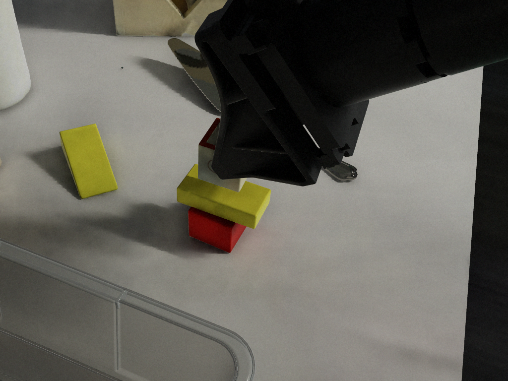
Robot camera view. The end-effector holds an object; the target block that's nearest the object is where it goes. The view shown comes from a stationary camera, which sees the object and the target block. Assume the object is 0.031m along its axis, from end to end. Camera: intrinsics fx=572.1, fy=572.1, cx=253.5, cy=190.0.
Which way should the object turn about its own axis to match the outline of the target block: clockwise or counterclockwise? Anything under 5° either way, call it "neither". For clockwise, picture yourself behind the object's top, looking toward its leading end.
neither
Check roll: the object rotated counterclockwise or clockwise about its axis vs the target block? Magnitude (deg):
2.0° counterclockwise
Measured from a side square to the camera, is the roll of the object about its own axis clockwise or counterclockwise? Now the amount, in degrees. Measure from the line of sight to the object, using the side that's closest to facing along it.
18.4° clockwise
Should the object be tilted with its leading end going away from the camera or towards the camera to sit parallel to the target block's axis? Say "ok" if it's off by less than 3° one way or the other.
ok
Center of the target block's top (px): (224, 188)
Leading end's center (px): (226, 171)
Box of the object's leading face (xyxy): [197, 151, 254, 193]
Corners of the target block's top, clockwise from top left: (194, 162), (271, 188), (256, 216), (176, 188)
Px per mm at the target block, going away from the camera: 1.0
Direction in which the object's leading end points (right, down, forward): [-0.10, 0.69, 0.72]
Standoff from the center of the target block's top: 19.1 mm
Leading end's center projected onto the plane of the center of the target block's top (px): (225, 191)
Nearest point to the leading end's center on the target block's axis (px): (225, 168)
